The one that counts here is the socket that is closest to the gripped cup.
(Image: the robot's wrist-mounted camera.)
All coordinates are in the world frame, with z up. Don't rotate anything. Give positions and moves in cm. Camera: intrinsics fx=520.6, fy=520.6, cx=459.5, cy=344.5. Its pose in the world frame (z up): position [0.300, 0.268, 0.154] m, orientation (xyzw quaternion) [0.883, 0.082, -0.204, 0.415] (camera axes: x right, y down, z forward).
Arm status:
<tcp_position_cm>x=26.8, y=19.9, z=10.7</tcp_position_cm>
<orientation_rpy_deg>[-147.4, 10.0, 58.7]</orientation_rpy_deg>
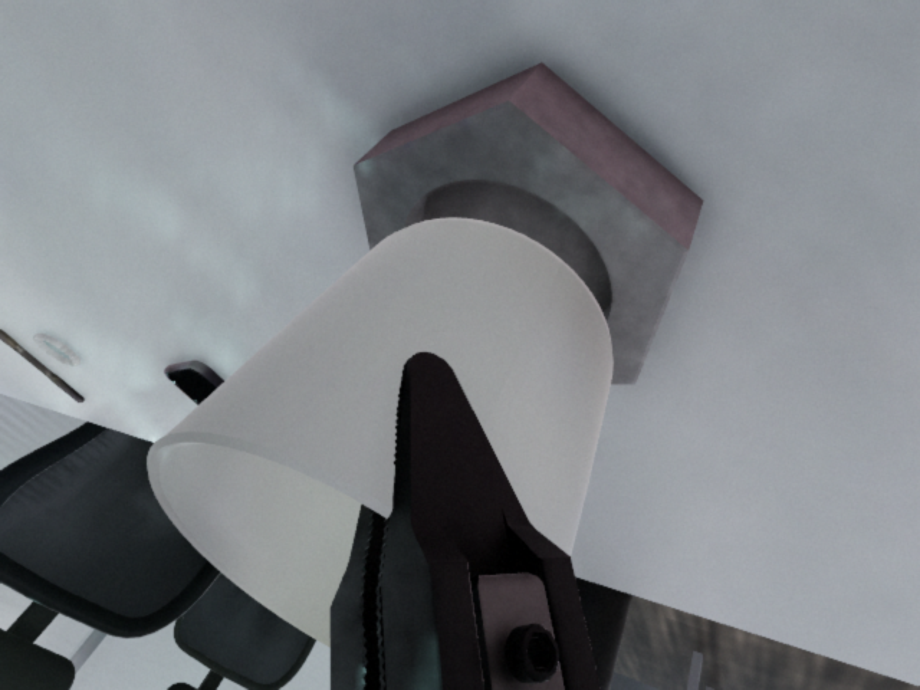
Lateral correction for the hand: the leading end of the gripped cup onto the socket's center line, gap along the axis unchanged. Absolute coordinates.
x=25.9, y=18.4, z=10.7
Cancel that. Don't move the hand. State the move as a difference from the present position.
x=0.0, y=0.0, z=0.0
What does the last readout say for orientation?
[-147.4, 10.0, 58.7]
